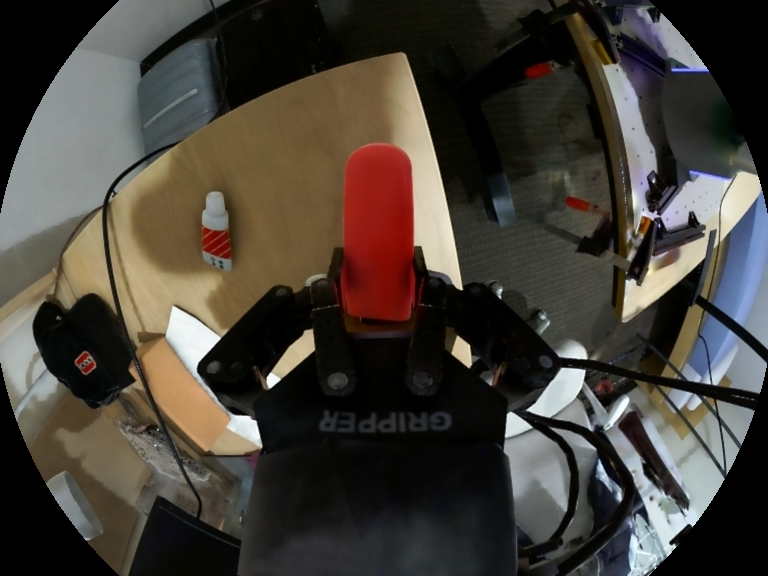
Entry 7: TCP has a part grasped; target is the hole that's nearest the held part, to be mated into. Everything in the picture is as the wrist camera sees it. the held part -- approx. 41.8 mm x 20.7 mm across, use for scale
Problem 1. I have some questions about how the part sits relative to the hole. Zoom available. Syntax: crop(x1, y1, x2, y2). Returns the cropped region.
crop(210, 50, 540, 380)
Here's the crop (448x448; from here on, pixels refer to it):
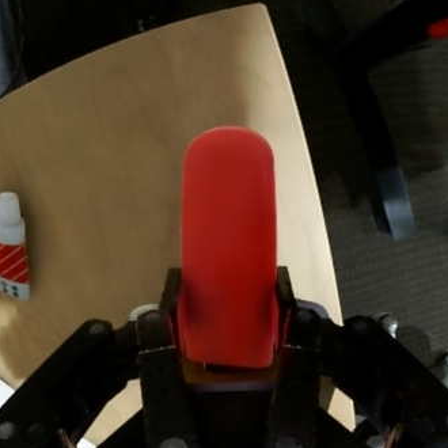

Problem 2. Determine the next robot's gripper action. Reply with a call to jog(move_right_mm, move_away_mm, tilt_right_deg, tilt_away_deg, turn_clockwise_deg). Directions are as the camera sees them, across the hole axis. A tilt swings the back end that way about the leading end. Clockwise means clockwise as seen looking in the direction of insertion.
jog(8.7, 2.4, 0, -4, -11)

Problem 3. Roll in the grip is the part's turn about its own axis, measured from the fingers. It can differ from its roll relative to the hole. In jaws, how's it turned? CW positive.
+9°

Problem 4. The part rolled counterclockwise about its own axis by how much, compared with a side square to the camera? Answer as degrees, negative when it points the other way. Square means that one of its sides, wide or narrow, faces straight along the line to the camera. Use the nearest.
-9

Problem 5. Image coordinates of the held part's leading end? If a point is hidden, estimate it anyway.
(230, 351)

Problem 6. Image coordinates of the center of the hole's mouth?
(247, 355)

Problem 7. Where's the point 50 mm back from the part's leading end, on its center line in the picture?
(230, 261)

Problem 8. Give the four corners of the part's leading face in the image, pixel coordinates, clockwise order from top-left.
(194, 334), (273, 341), (271, 369), (184, 360)

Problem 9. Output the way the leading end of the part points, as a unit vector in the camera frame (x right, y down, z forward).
[0.00, 0.80, 0.60]

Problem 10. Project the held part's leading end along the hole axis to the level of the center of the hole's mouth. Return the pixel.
(230, 358)

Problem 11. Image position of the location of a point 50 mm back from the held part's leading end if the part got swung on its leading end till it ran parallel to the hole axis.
(229, 264)

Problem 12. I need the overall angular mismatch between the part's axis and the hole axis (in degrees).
4°
